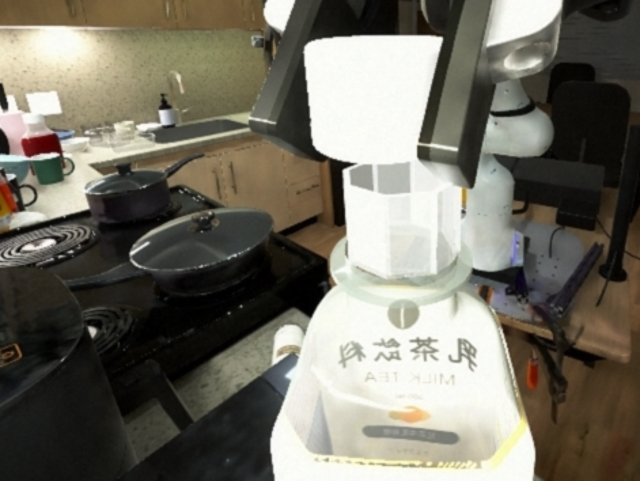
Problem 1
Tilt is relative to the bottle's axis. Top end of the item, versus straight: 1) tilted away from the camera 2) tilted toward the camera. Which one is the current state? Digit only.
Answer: 2

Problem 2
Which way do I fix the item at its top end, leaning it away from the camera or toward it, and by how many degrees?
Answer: Away from the camera, 7°

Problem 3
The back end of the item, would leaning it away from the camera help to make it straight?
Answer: Yes

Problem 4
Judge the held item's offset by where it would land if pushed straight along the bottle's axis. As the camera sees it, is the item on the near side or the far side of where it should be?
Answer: the far side

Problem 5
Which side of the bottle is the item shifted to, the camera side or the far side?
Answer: The far side, 7 mm.

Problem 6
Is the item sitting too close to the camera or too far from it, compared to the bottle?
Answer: Too far

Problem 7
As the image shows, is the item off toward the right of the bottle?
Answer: No

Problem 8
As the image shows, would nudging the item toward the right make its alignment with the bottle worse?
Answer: No
